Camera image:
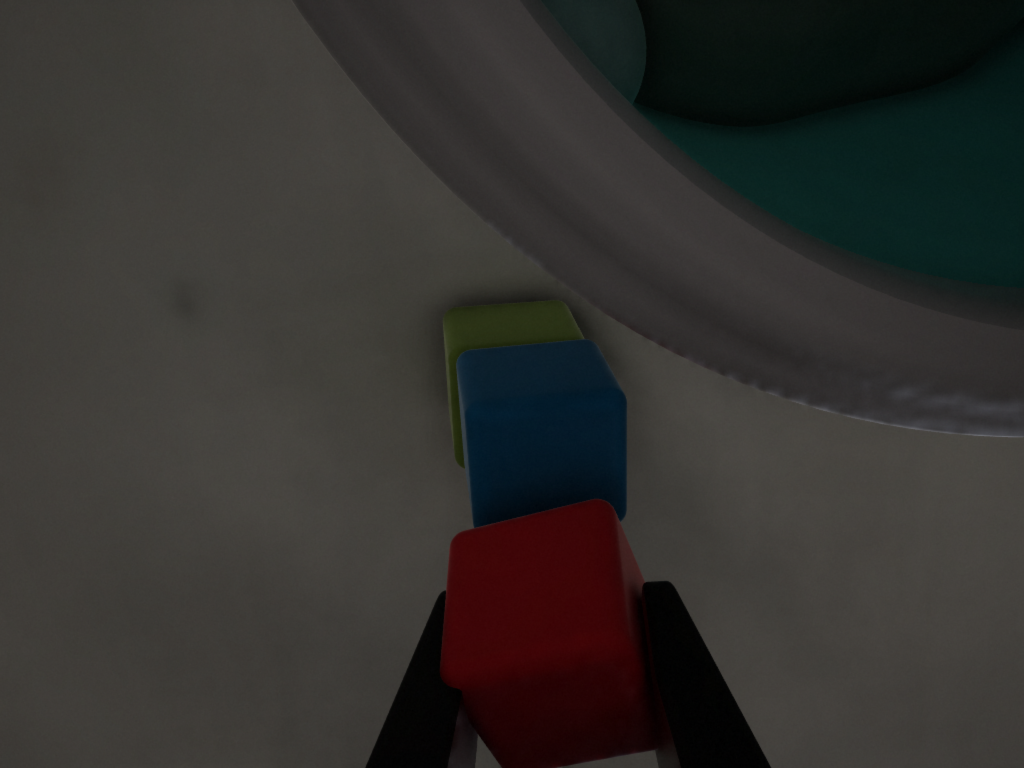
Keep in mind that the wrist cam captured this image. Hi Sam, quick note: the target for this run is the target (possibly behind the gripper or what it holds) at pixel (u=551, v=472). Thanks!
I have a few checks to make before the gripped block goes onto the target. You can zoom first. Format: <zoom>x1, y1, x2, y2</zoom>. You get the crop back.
<zoom>270, 268, 770, 768</zoom>
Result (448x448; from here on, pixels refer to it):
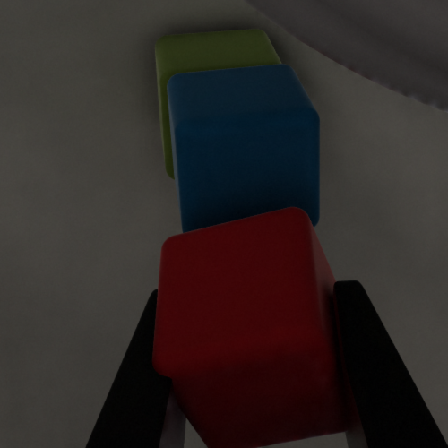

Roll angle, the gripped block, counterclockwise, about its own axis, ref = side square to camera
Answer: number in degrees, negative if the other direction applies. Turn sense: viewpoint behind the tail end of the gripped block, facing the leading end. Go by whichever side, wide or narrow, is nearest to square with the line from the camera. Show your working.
Across its leading end, its midline runs from [187, 280] to [323, 249]
Square to the camera, that would run from [183, 267] to [326, 263]
So it's rolled about 17° counterclockwise
So: 17

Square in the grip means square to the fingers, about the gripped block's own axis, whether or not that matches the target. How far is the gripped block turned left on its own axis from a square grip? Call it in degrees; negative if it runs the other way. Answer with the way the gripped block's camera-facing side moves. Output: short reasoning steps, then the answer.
Across its leading end, its midline runs from [187, 280] to [323, 249]
Square in the fingers, that would run from [183, 268] to [326, 261]
So it's rolled about 15° left
So: 15

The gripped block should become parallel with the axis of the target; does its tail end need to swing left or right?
right

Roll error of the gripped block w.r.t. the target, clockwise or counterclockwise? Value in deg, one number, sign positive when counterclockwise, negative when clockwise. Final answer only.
18

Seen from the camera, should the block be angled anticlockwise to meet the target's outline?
No

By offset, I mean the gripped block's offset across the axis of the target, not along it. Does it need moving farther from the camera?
No.

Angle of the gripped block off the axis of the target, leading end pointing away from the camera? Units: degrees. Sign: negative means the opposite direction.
-12

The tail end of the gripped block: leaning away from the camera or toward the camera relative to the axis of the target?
away

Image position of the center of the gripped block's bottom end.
[254, 265]

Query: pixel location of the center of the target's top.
[251, 183]

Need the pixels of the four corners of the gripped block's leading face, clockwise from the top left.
[159, 232], [302, 197], [343, 295], [213, 323]

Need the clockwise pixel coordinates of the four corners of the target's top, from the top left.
[178, 129], [320, 116], [319, 233], [186, 247]

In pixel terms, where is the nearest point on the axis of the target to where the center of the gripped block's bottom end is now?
[264, 225]

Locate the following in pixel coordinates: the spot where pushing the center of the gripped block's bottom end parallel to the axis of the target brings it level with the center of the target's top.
[242, 220]
